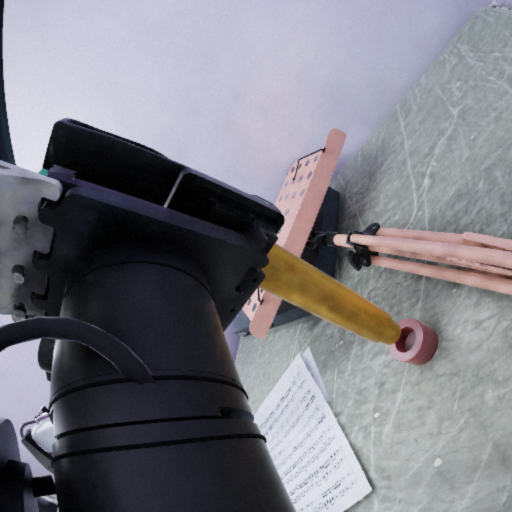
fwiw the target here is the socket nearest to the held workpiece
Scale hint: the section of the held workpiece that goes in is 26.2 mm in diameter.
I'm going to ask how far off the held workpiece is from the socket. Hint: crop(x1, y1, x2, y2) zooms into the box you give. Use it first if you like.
crop(310, 250, 460, 400)
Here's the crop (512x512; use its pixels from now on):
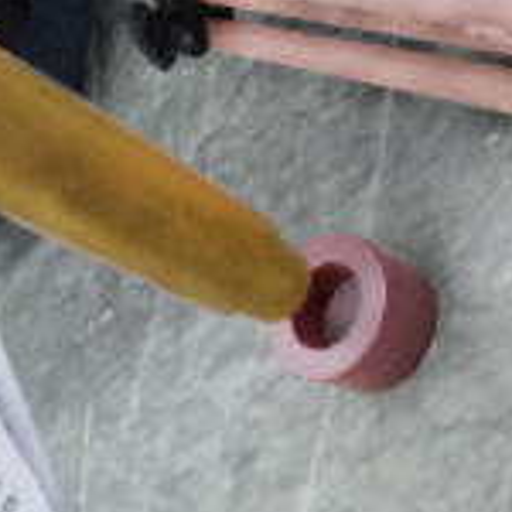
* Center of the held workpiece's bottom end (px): (280, 286)
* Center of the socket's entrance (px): (324, 305)
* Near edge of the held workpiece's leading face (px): (308, 296)
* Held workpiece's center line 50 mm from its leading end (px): (168, 225)
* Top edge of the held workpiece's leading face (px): (296, 249)
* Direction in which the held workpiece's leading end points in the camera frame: [0.85, 0.47, 0.23]
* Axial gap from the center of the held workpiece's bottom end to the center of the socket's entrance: 29 mm
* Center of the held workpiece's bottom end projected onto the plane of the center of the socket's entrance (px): (336, 306)
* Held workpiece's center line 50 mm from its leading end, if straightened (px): (161, 243)
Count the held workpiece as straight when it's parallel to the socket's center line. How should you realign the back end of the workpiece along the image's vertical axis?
Tilt it down
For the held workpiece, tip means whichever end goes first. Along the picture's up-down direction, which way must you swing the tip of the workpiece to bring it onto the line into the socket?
Upward
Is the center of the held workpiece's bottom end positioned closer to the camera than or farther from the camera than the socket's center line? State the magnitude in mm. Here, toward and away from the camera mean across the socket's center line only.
Closer, 5 mm
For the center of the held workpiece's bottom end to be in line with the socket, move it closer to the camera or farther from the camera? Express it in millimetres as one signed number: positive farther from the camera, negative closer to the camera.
5
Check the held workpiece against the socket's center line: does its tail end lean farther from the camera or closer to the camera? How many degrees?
0°
